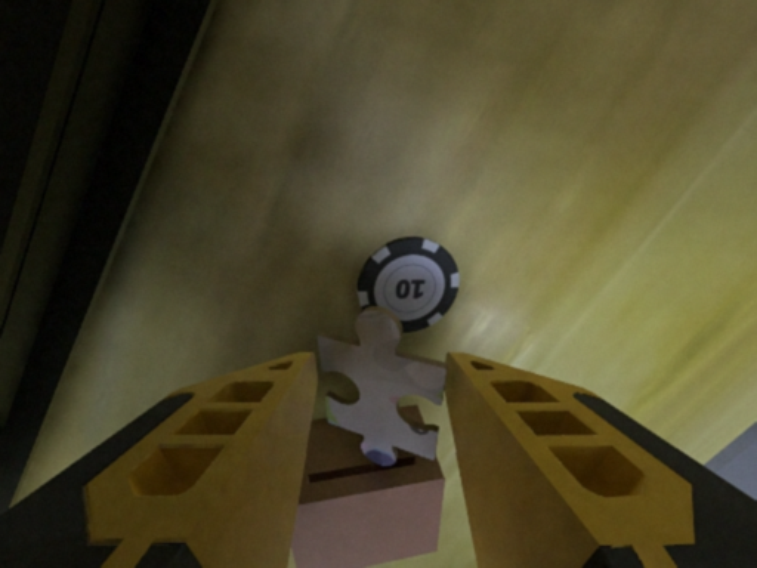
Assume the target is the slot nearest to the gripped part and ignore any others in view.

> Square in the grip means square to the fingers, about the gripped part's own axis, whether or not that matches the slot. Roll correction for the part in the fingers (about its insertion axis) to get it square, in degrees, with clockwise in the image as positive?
-22°

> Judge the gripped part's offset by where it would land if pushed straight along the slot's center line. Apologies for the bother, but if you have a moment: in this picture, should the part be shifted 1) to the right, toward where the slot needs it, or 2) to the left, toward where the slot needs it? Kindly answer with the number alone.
2

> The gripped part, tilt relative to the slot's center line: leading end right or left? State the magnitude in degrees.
Left, 1°

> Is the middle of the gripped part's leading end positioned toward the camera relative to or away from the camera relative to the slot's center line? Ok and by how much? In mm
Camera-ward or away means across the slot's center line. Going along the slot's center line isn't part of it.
Away, 1 mm

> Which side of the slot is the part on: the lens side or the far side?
the far side

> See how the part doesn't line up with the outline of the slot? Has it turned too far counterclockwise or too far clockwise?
clockwise

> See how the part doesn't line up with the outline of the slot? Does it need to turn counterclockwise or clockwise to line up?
counterclockwise

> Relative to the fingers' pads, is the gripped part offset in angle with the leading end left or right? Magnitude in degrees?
Right, 1°

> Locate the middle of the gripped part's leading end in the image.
(379, 461)

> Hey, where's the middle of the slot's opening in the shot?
(363, 469)

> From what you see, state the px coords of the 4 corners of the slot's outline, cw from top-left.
(307, 474), (414, 456), (417, 464), (307, 483)

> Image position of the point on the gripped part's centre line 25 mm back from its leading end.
(379, 417)

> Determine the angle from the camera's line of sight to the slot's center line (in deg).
34°

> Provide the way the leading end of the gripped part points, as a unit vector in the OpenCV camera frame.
[0.00, 0.88, 0.47]

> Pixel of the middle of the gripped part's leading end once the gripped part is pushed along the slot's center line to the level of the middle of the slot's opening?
(379, 465)

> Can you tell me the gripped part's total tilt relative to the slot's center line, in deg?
3°
